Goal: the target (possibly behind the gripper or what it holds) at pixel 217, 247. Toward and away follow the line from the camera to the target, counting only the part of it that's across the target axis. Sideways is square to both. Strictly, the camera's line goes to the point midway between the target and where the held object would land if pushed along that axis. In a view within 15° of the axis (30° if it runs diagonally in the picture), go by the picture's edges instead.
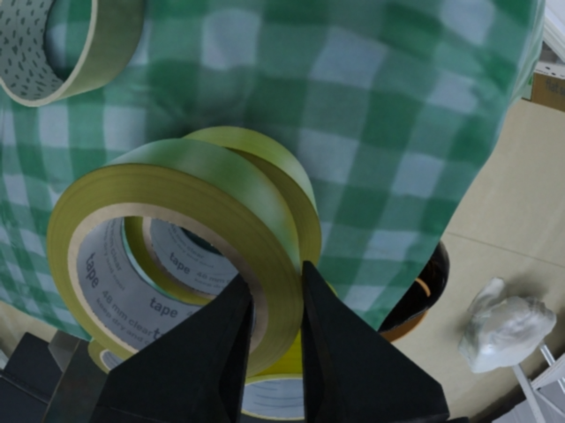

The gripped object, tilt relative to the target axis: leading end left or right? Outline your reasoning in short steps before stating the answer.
Leading end at [188, 247]
30 mm back along its center line: [168, 284]
If it were straight, that would be at [170, 290]
The difference has a component of 3.4 px left
At about 2.35 px/mm, that's 3.4 / 2.35 = 1.4 mm
Its rear end leans asin(1.4 / 30) = 3° that way, so its leading end points right
So: Right

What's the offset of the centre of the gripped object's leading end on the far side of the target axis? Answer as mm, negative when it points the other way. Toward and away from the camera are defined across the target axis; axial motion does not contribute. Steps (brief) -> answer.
Leading end at [188, 247], target at [217, 247]
Gap along the axis ≈ 9.3 mm
Pushed straight on, it lands at [192, 237]
Its miss has a component of 0.5 px closer to the camera
Scale that way ≈ 1.45 px/mm
Offset = 0.5 / 1.45 = 0.3 mm
So: -0.3

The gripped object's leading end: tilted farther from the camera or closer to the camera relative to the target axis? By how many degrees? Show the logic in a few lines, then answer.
If it were straight, the gripped object would be seen about 42° from end-on
It's seen about 36° from end-on
Its rear end leans 42 - 36 = 6° closer to the camera, so its leading end points farther from the camera
So: 6° farther

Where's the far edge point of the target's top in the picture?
[193, 306]

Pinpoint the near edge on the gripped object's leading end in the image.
[225, 147]

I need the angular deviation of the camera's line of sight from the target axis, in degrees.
39

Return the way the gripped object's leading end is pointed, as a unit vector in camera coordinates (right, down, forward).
[0.00, -0.41, 0.91]

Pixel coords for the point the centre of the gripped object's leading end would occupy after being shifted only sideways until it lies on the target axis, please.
[213, 258]
